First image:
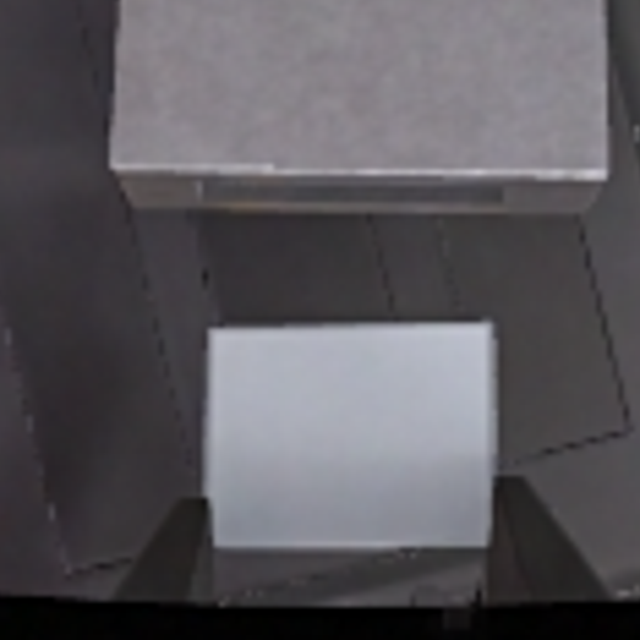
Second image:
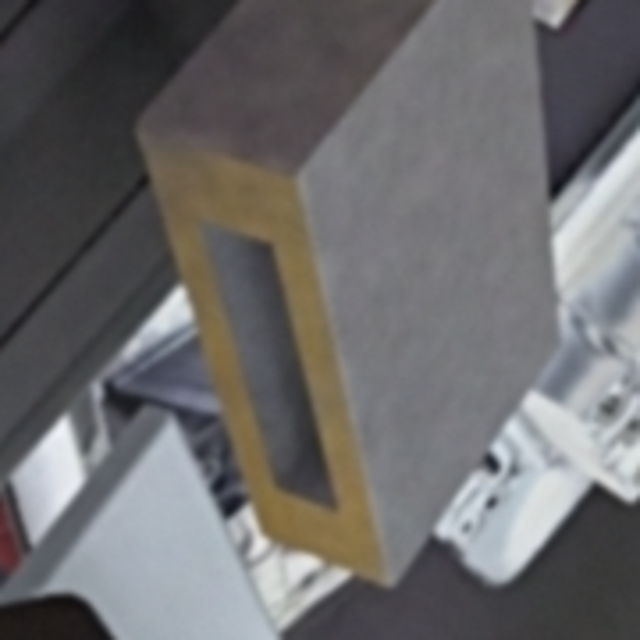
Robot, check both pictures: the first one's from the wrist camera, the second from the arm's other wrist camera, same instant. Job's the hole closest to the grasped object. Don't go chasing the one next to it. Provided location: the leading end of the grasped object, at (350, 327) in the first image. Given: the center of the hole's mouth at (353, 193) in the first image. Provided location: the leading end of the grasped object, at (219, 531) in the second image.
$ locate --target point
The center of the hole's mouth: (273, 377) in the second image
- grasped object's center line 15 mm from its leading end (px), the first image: (350, 484)
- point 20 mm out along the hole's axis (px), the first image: (350, 389)
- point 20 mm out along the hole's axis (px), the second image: (132, 562)
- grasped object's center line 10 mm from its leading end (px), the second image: (145, 631)
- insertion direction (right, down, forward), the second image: [0.55, -0.76, 0.36]
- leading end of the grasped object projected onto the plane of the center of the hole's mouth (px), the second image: (321, 394)
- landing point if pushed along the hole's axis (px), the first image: (353, 181)
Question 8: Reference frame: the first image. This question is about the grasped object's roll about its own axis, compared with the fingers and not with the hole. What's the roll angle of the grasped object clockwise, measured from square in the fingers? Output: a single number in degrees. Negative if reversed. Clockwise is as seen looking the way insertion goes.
-8
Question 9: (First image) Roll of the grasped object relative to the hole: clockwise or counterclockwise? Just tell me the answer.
counterclockwise
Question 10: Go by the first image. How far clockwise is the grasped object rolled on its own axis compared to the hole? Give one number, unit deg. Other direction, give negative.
-7
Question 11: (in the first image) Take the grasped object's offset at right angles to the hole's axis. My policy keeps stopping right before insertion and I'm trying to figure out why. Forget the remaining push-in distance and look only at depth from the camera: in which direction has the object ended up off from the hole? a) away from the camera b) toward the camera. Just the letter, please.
b
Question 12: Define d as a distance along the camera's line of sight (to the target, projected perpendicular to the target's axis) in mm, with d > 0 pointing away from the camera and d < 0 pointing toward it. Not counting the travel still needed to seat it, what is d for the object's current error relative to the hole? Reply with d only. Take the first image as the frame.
-4
